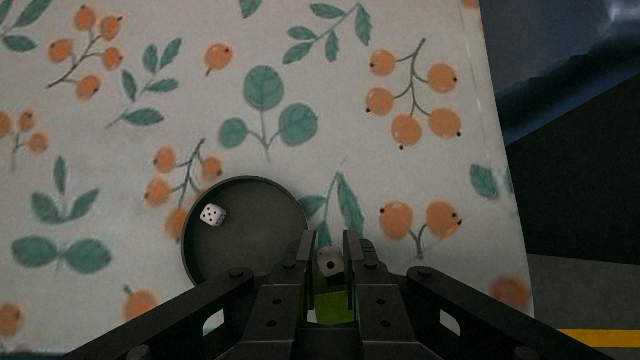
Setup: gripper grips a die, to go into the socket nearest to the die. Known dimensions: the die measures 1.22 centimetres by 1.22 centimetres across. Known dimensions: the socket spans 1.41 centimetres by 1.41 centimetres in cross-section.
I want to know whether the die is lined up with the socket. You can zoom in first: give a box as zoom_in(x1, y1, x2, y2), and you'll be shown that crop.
zoom_in(290, 220, 390, 320)
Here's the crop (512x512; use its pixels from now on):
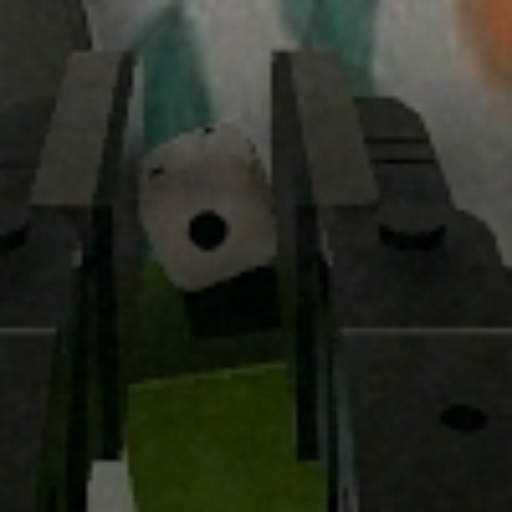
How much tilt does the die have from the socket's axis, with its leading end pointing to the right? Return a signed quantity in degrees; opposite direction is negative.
15
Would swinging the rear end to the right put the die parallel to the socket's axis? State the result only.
Yes
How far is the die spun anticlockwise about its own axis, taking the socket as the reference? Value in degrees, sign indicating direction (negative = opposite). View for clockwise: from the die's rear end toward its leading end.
-1
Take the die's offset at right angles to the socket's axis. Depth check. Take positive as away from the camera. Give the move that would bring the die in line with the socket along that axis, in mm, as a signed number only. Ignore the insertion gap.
-1.7
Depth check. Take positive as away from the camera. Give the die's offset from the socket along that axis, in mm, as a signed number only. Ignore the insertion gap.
+1.7
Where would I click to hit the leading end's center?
(233, 257)
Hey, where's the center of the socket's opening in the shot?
(252, 298)
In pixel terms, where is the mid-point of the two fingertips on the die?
(206, 171)
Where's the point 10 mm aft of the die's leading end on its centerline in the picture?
(191, 170)
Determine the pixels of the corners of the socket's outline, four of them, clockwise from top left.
(182, 277), (317, 257), (328, 322), (181, 343)
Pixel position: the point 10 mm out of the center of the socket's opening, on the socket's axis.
(235, 203)
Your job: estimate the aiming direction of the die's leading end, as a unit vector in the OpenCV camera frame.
[0.41, 0.90, 0.13]
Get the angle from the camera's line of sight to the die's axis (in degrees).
66
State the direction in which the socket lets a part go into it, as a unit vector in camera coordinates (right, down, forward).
[0.17, 0.98, 0.13]
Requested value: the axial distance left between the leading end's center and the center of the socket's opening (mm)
3.8
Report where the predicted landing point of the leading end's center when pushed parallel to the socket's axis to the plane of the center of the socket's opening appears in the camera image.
(239, 292)
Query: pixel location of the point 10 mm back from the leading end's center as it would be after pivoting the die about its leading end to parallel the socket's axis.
(216, 162)
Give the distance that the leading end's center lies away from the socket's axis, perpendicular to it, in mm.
2.1
